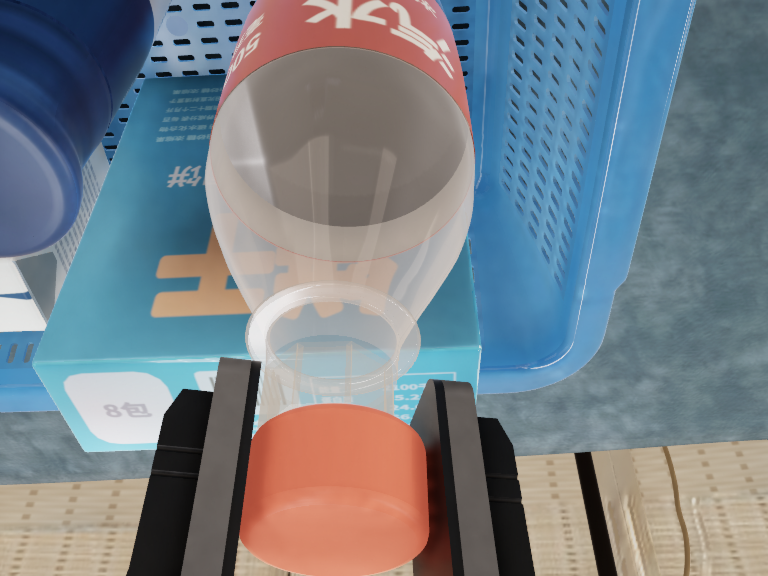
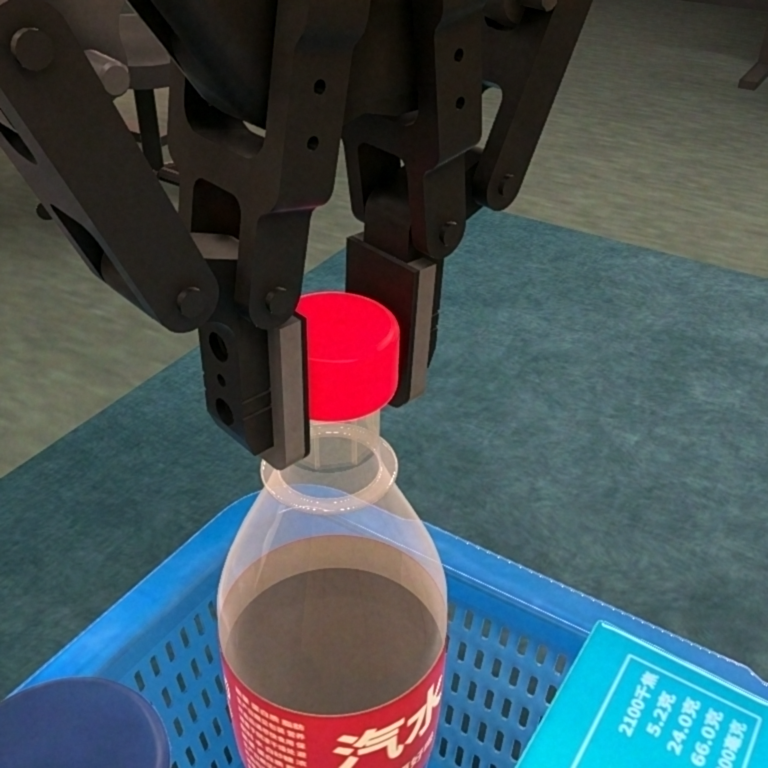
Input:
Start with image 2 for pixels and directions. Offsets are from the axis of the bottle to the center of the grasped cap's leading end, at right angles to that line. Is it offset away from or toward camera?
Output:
Away
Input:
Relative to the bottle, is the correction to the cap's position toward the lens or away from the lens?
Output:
Toward the lens
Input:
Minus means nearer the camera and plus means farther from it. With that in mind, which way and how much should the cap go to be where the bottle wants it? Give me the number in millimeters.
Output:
-1.4 mm
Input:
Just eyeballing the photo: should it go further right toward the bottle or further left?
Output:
It should go further left.
